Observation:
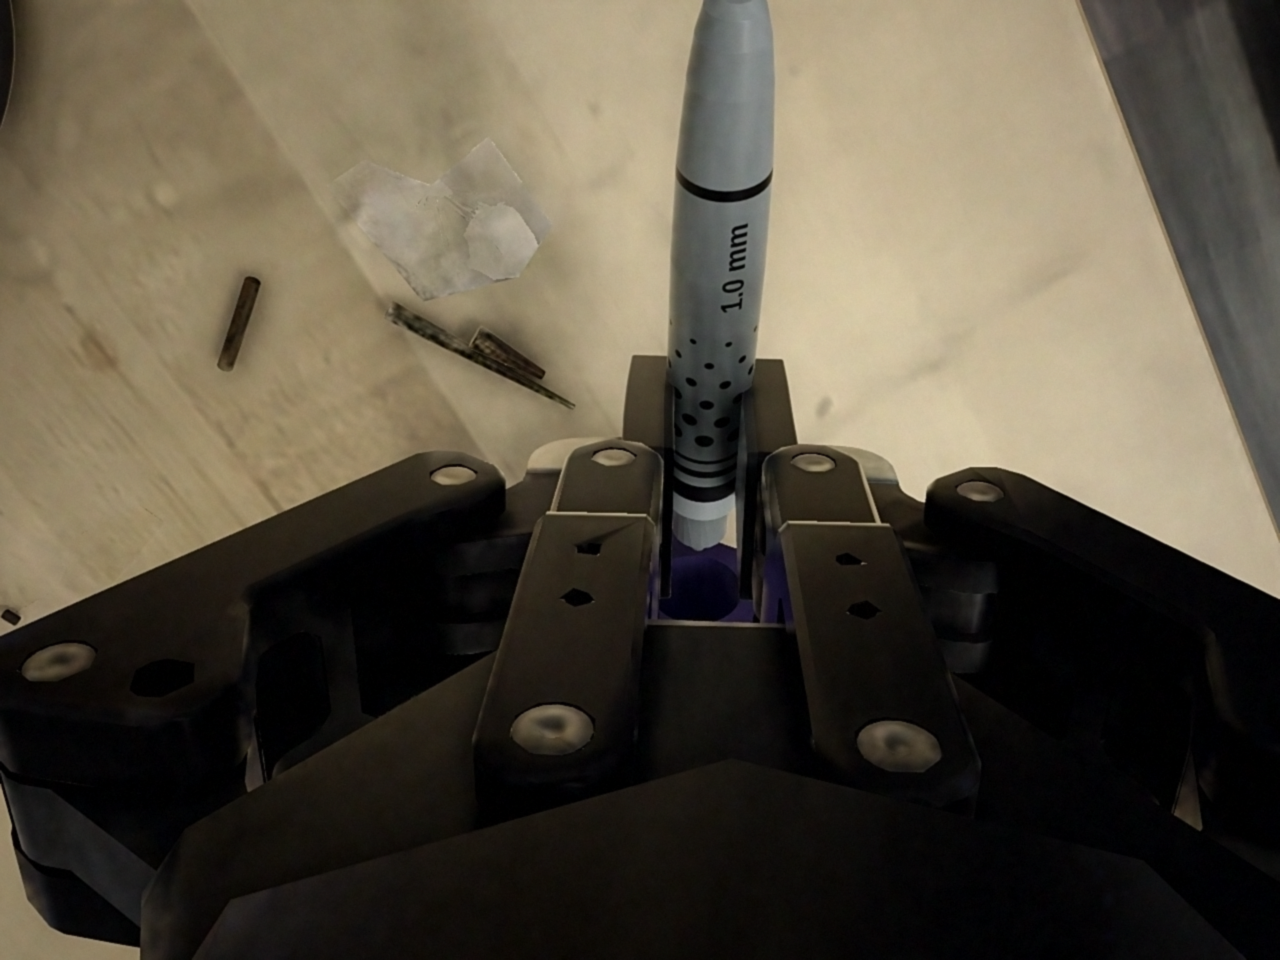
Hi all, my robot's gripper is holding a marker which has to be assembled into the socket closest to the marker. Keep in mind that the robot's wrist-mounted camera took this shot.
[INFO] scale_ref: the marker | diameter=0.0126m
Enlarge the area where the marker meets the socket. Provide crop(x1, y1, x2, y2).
crop(530, 330, 880, 680)
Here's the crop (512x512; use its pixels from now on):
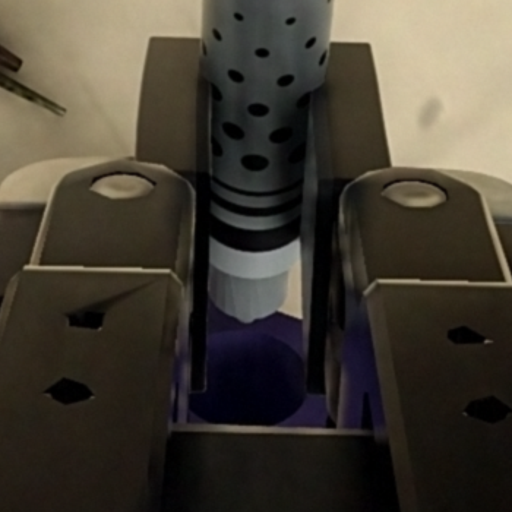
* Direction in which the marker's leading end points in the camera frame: [0.00, 0.61, 0.79]
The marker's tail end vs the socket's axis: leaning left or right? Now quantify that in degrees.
0°
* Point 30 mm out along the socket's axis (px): [254, 183]
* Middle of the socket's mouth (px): [241, 378]
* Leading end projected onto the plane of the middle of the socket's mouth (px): [245, 331]
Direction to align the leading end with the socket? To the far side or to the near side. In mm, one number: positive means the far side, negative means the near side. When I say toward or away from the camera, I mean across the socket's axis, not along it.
-7.7
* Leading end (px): [245, 317]
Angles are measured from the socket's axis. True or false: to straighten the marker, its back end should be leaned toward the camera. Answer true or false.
false
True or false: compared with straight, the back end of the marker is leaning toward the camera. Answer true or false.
true
